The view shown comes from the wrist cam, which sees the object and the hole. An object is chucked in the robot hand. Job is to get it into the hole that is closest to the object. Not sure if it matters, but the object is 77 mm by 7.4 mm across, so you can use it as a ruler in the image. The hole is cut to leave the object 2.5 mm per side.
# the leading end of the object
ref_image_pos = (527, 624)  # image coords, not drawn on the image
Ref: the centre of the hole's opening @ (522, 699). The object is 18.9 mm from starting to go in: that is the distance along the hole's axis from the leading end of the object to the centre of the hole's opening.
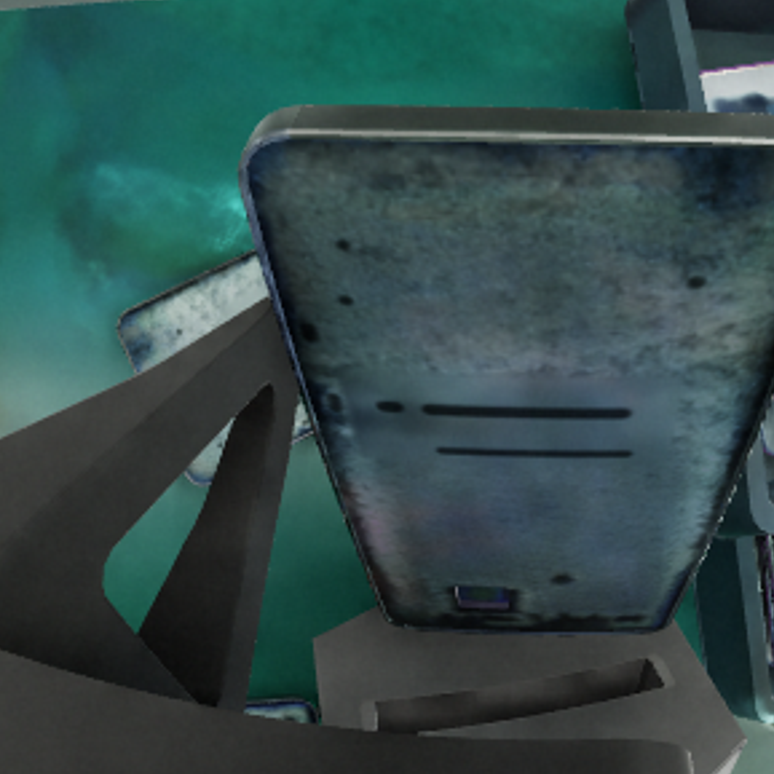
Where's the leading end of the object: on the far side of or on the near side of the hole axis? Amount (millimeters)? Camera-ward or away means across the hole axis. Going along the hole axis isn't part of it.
far side, 13.5 mm
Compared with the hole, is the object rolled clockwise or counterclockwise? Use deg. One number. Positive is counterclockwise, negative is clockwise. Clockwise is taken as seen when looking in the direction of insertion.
-16
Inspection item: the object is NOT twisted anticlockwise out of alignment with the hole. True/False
True
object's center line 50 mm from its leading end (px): (530, 551)
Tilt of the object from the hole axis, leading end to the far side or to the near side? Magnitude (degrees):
far side, 21 degrees
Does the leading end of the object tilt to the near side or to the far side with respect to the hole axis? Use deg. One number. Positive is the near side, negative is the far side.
-21
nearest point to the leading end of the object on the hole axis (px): (528, 661)
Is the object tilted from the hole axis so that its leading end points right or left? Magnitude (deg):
right, 2 degrees
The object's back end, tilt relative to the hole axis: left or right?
left
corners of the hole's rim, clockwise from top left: (371, 701), (649, 656), (665, 686), (378, 737)
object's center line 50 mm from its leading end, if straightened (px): (544, 491)
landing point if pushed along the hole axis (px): (521, 663)
